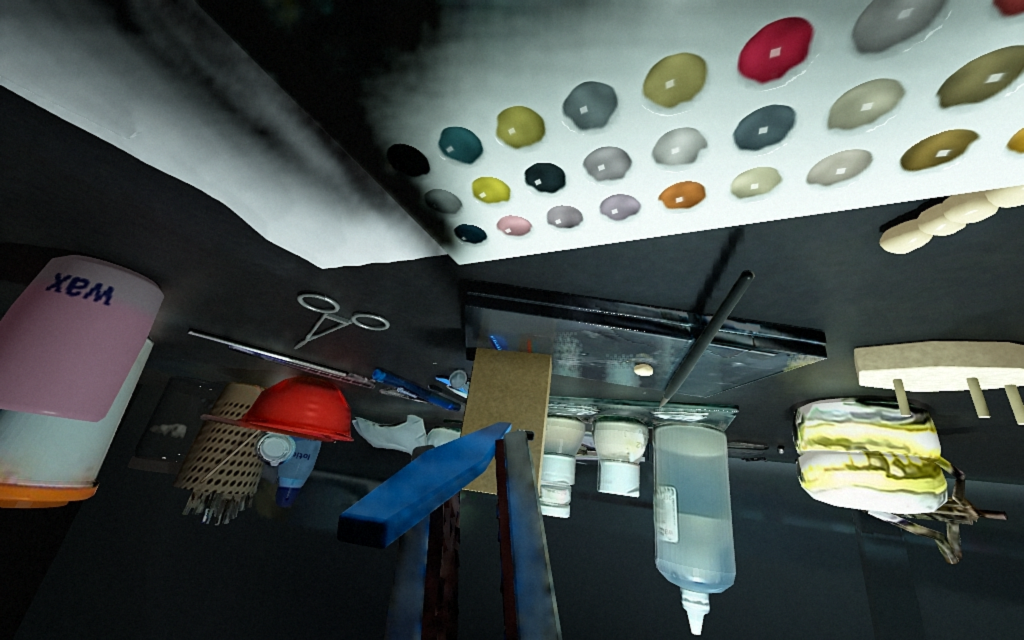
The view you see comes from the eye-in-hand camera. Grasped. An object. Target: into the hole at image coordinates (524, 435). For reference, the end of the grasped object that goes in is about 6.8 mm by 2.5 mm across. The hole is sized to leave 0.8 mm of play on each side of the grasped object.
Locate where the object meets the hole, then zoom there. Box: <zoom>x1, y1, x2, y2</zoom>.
<zoom>450, 370, 550, 470</zoom>
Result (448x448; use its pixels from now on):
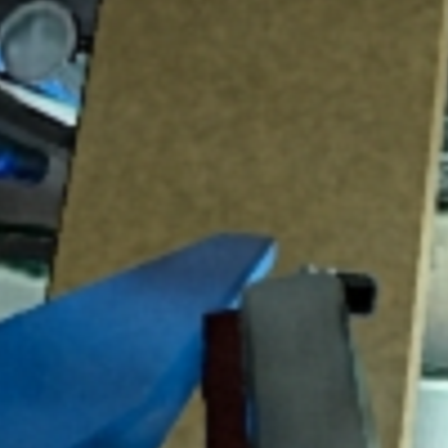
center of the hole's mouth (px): [334, 291]
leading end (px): [245, 246]
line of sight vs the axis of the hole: 8°
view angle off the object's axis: 7°
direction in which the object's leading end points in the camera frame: [0.08, 0.20, 0.98]
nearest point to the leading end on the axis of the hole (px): [324, 275]
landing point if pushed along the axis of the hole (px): [259, 264]

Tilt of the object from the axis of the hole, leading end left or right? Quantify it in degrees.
left, 1°

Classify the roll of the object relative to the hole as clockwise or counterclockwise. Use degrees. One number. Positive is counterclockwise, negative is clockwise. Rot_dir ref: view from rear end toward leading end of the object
4

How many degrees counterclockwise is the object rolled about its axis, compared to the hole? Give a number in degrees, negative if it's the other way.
4

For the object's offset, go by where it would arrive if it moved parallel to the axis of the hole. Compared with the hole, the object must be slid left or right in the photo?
Right

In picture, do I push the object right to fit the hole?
Yes

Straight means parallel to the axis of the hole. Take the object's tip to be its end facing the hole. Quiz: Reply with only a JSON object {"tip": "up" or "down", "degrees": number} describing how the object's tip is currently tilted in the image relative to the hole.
{"tip": "up", "degrees": 12}

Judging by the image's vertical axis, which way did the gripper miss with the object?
Up

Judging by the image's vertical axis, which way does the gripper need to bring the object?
Down
